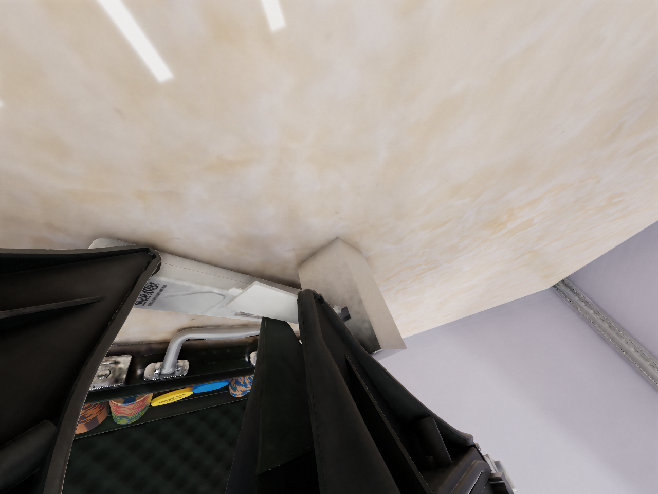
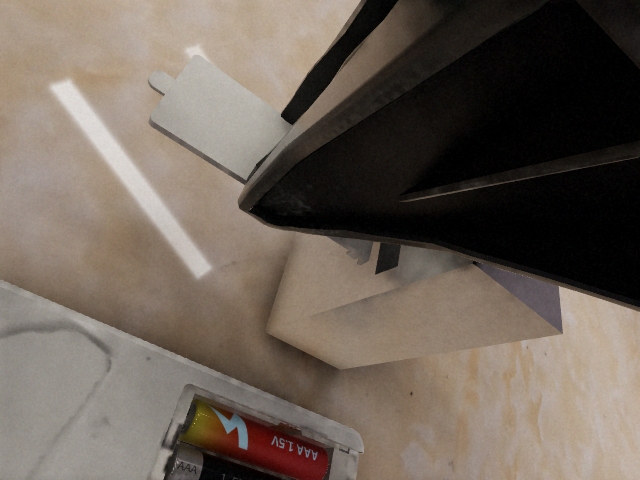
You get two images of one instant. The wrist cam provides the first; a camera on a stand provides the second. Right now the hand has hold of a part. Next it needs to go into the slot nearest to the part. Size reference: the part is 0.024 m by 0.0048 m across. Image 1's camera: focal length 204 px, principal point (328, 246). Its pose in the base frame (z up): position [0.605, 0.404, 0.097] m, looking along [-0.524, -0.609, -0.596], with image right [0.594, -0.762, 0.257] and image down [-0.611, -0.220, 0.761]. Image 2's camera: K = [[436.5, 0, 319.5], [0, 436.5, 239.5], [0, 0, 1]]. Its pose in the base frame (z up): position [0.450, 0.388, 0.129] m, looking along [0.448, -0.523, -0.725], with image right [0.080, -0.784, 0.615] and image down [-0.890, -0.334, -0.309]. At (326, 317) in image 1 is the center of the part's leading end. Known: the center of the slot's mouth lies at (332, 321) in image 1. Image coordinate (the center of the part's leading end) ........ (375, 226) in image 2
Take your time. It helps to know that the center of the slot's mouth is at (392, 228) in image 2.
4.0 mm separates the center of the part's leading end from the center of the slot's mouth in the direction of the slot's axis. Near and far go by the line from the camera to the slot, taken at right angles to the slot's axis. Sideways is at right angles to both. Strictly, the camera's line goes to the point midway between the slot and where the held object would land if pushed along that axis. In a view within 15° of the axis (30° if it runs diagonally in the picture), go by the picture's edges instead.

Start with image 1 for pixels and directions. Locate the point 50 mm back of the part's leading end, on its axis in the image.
(260, 297)
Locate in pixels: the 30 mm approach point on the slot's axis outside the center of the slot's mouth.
(298, 316)
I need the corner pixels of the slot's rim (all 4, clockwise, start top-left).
(316, 323), (346, 305), (350, 318), (319, 335)
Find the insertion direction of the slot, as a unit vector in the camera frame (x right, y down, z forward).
[0.63, 0.33, 0.70]
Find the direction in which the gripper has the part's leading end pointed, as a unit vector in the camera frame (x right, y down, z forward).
[0.63, 0.41, 0.66]
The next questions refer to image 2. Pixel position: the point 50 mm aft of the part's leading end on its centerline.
(213, 118)
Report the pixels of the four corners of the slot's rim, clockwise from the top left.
(388, 196), (409, 185), (397, 266), (374, 274)
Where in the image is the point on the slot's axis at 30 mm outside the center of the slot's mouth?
(308, 165)
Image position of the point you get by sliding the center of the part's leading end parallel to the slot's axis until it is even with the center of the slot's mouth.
(385, 234)
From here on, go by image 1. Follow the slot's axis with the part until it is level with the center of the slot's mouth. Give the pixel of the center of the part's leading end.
(330, 317)
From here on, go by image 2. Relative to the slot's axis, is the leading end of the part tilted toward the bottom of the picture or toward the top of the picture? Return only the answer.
Up
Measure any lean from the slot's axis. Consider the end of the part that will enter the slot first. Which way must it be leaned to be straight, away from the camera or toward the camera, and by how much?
Away from the camera, 5°
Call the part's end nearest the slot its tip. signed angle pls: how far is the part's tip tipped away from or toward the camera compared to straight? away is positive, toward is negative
-5°
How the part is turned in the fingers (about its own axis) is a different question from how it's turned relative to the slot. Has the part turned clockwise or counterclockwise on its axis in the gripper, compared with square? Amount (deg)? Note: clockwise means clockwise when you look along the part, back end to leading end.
Clockwise, 1°
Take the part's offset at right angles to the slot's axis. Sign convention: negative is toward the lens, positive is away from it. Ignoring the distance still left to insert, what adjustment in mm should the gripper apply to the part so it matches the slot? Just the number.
-1
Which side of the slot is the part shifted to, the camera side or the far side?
The far side, 1 mm.
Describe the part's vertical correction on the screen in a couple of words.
Move it up
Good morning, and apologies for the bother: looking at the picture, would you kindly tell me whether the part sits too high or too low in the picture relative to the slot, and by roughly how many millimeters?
Too low, by 2 mm
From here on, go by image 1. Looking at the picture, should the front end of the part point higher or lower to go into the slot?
higher
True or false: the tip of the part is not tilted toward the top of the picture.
True
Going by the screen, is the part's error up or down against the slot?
The error is up on the screen.
